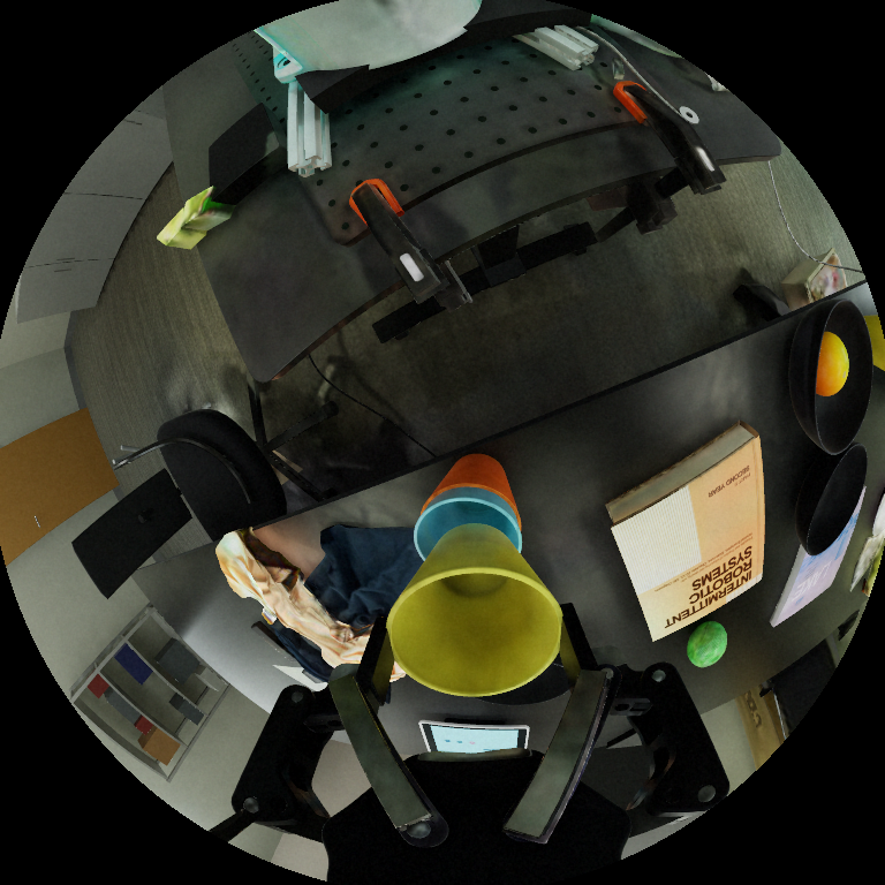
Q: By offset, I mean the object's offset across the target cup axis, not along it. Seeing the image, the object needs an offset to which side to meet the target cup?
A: The left

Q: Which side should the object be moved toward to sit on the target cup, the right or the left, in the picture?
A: left

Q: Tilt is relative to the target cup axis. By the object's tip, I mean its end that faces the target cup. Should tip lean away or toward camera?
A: toward

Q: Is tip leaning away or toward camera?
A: away

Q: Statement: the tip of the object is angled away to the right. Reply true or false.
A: false
